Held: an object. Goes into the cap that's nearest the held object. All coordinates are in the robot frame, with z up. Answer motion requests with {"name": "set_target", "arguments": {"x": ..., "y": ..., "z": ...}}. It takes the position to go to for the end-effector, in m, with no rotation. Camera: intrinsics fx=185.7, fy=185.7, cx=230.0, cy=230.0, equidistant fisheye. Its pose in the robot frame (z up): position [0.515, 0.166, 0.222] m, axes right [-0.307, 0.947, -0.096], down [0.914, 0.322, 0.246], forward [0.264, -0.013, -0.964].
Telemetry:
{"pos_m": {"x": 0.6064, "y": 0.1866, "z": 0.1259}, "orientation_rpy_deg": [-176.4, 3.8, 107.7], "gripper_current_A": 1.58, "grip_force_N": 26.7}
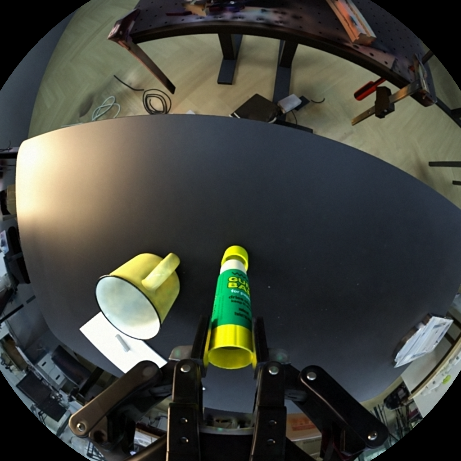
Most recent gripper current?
1.58 A

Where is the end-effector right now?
{"x": 0.6064, "y": 0.1866, "z": 0.1259}
